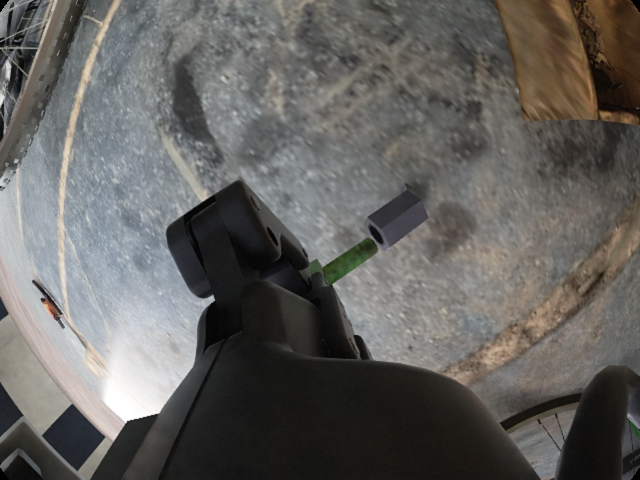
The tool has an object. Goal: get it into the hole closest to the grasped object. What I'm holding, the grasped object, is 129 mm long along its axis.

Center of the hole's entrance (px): [376, 234]
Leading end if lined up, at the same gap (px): [369, 239]
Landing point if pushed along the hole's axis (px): [379, 239]
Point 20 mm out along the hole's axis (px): [352, 251]
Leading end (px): [373, 244]
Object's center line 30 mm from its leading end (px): [337, 269]
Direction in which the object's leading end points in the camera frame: [0.82, -0.52, 0.24]
